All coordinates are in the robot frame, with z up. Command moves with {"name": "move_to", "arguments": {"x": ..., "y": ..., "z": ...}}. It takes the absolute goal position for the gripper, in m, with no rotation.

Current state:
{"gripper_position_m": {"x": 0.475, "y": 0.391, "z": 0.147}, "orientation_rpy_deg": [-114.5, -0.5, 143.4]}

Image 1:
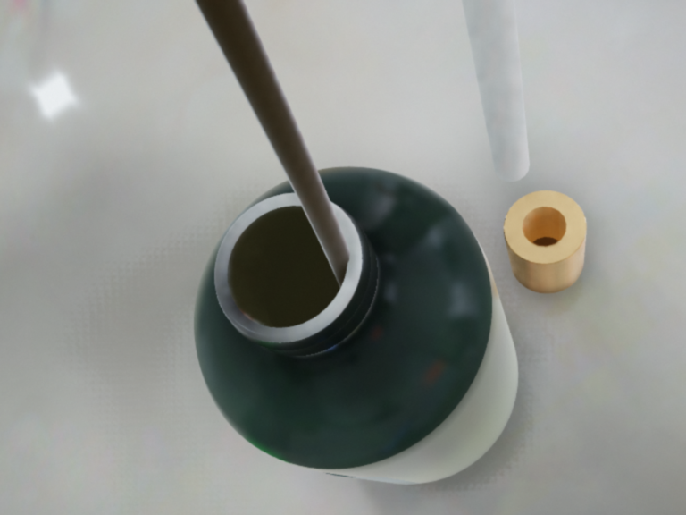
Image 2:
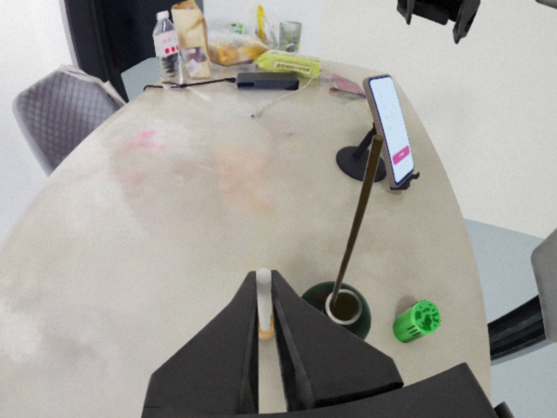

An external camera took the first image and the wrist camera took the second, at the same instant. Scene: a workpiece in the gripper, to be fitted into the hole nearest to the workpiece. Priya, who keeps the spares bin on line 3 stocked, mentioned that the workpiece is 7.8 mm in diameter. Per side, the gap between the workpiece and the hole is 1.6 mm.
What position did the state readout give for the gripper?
{"x": 0.475, "y": 0.391, "z": 0.147}
